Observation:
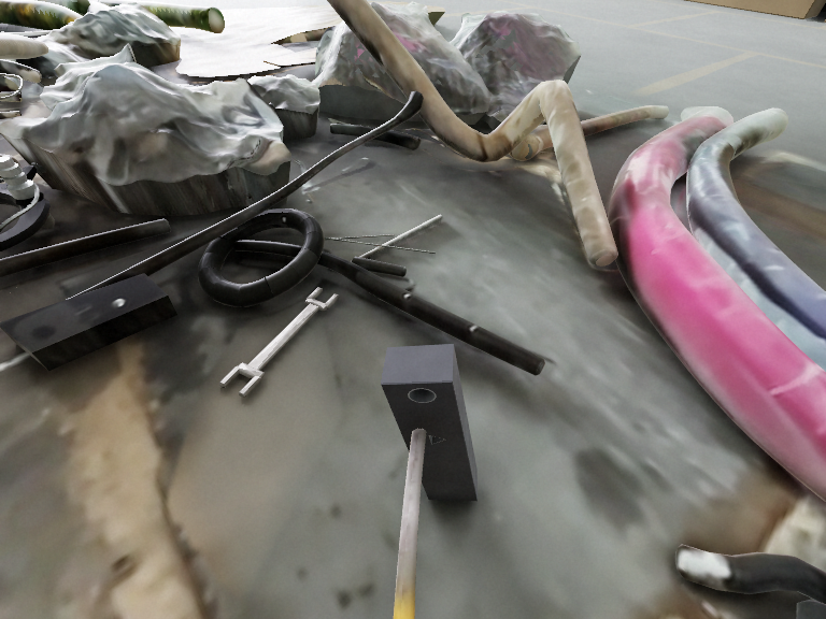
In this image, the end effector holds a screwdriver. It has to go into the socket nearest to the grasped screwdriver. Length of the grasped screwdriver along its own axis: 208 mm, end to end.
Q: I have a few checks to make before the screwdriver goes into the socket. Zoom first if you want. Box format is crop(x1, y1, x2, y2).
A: crop(370, 350, 500, 480)
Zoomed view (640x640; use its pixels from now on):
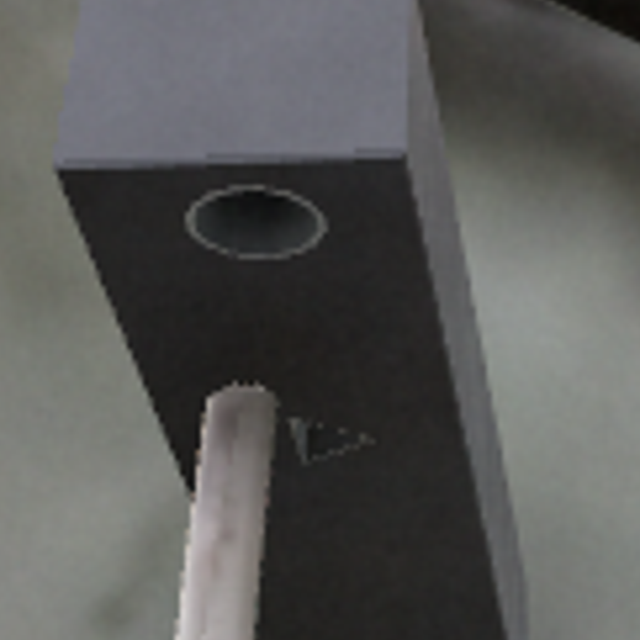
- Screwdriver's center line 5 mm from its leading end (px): x=236, y=458
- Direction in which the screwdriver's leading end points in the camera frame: [0.10, -0.73, 0.68]
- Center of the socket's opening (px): x=255, y=223
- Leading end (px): x=243, y=391
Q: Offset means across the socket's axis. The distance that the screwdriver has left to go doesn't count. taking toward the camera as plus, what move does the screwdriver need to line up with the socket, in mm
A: +9.6 mm
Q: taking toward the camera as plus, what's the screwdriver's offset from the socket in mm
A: -9.6 mm
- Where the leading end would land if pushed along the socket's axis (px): x=252, y=297
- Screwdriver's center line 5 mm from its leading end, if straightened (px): x=237, y=457
